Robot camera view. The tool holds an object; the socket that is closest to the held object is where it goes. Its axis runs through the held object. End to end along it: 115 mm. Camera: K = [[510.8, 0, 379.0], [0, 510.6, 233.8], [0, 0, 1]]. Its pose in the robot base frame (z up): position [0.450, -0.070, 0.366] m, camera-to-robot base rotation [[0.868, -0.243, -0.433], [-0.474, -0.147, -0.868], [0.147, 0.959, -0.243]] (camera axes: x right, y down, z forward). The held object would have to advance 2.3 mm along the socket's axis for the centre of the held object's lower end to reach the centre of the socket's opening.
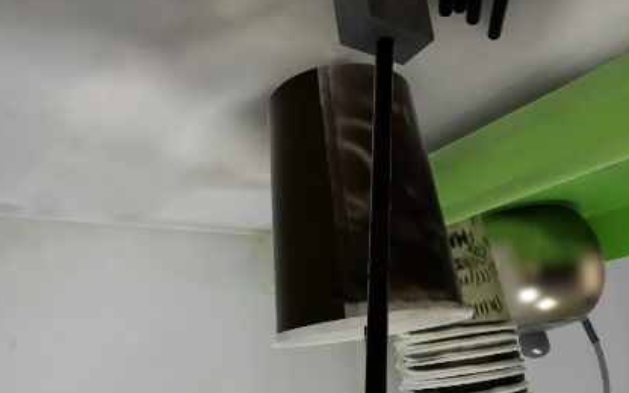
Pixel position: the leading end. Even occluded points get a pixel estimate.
(384, 43)
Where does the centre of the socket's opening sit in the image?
(385, 42)
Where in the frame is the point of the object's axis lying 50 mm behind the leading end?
(379, 242)
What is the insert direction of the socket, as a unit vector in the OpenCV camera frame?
[-0.15, -0.96, 0.24]
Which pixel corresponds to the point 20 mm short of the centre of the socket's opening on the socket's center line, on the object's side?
(397, 115)
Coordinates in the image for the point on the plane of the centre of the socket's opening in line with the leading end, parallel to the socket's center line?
(383, 35)
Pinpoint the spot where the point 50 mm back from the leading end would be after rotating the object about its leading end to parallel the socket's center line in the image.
(419, 244)
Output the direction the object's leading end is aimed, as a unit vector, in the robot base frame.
[0.12, -0.14, -0.98]
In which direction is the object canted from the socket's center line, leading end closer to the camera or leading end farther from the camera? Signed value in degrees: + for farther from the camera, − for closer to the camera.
+5
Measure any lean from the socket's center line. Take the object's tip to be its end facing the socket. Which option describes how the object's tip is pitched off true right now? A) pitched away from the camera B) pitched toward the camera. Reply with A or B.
A
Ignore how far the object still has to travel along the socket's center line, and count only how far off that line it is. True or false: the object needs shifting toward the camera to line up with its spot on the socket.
False
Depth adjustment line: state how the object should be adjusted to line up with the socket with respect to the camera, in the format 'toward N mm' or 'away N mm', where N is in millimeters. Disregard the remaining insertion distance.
away 2.9 mm
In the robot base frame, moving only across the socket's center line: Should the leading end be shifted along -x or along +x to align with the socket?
-x
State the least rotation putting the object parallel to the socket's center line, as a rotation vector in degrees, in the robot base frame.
[8, 7, 0]
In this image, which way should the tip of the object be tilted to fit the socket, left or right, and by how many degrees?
Left, 9 degrees
